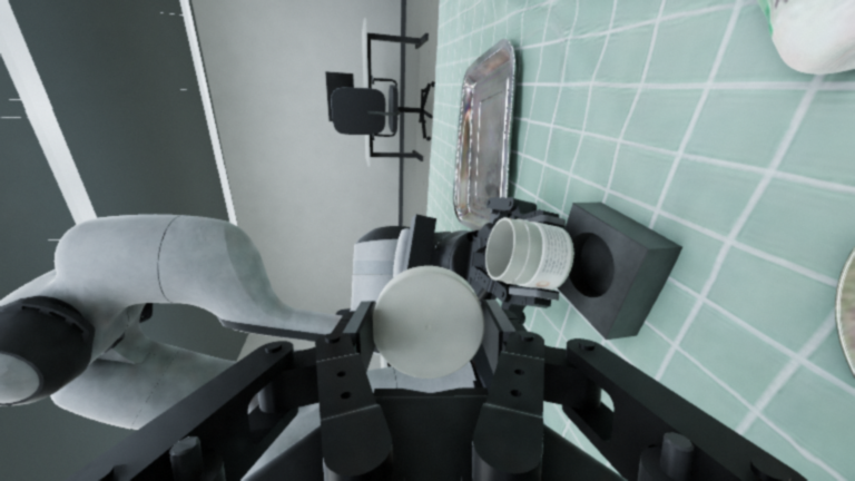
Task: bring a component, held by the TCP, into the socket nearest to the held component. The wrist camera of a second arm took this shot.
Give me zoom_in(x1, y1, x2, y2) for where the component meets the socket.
zoom_in(470, 150, 690, 370)
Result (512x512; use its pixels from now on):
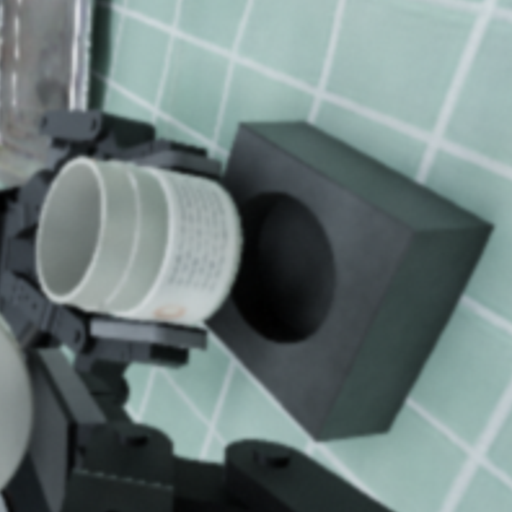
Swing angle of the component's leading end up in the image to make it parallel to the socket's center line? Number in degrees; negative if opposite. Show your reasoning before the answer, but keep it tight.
Leading end at (196, 253)
30 mm back along its center line: (113, 238)
If it were straight, that would be at (112, 259)
The difference has a component of 20.9 px up in the image
At about 3.17 px/mm, that's 20.9 / 3.17 = 6.6 mm
Its rear end leans asin(6.6 / 30) = 13° that way, so its leading end points down in the image
Answer: 13
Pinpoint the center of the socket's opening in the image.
(274, 267)
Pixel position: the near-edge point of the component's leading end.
(245, 249)
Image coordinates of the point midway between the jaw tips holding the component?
(182, 250)
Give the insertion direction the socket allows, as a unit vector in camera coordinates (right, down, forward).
[0.97, -0.04, 0.22]
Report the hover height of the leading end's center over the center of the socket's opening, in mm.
29.6
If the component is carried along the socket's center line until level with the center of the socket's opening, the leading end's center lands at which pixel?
(273, 248)
